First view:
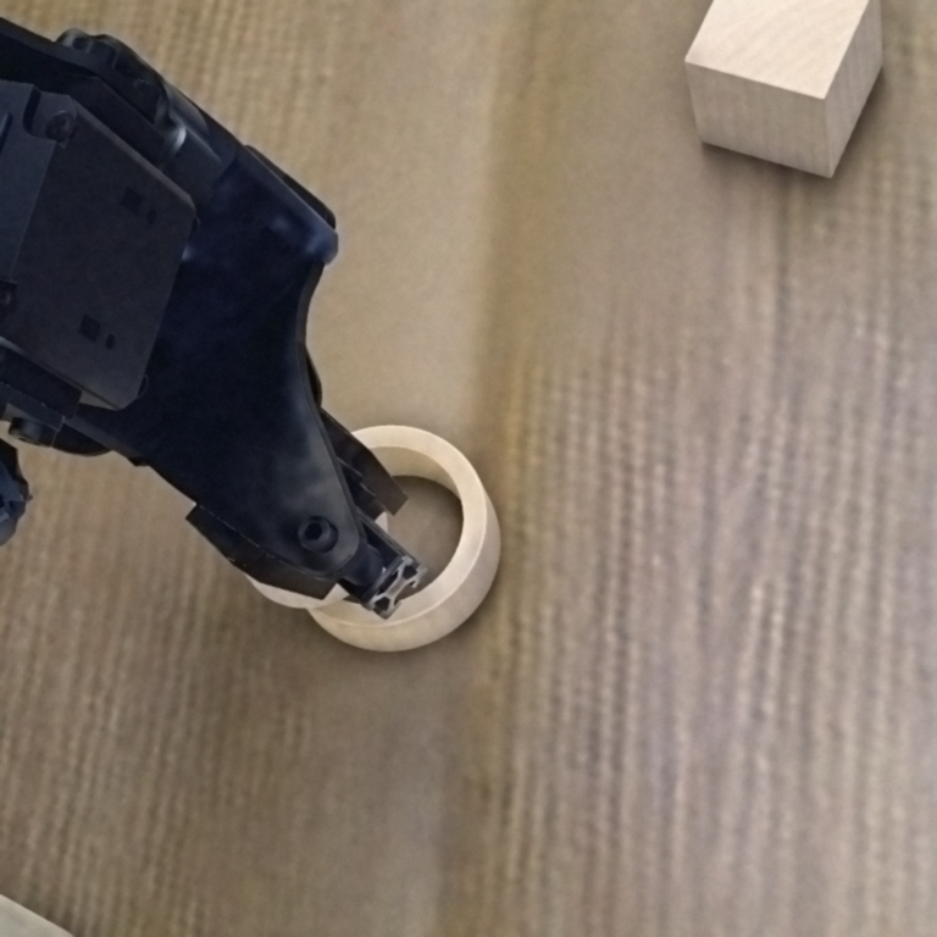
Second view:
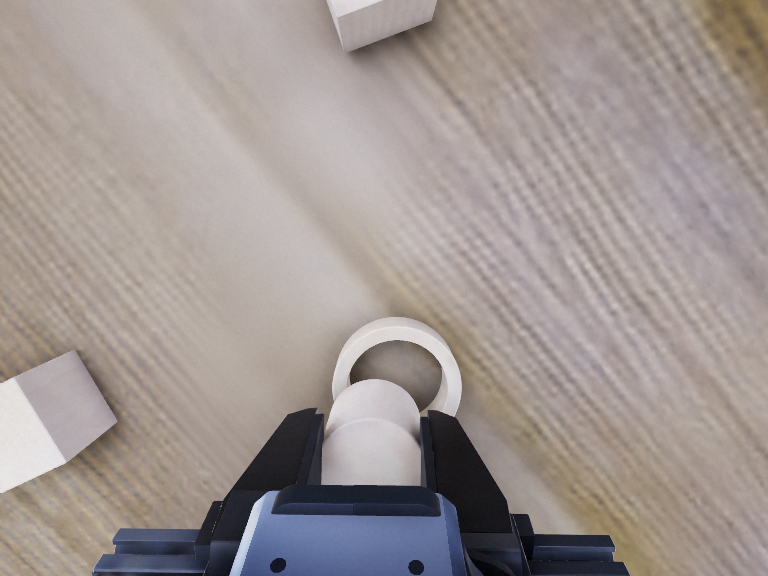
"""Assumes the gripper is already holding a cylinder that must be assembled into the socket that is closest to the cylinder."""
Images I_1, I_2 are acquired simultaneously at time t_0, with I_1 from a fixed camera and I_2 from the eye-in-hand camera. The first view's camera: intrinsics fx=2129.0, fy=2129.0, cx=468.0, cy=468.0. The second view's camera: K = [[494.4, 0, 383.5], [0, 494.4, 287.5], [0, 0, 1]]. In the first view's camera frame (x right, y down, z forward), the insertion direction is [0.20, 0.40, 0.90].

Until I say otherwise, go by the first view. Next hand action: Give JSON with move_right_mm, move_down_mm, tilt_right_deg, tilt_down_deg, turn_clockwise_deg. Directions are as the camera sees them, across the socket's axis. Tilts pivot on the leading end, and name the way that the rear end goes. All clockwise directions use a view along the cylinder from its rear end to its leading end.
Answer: {"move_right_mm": 12.5, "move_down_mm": -2.3, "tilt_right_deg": 1, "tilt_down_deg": 1, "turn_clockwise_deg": 0}
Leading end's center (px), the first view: (313, 537)
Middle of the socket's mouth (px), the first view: (379, 523)
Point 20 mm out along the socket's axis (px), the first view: (353, 482)
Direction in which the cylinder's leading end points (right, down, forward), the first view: [0.21, 0.42, 0.88]
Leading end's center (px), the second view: (374, 422)
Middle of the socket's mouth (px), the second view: (397, 389)
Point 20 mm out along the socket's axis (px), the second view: (399, 415)
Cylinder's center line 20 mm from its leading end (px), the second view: (372, 452)
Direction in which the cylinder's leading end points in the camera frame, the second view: [0.02, -0.15, 0.99]
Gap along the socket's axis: 1 mm
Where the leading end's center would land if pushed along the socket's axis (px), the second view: (374, 420)
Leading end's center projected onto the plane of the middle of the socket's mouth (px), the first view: (315, 539)

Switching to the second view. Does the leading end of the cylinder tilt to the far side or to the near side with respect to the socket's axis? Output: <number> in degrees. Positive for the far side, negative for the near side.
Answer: 0
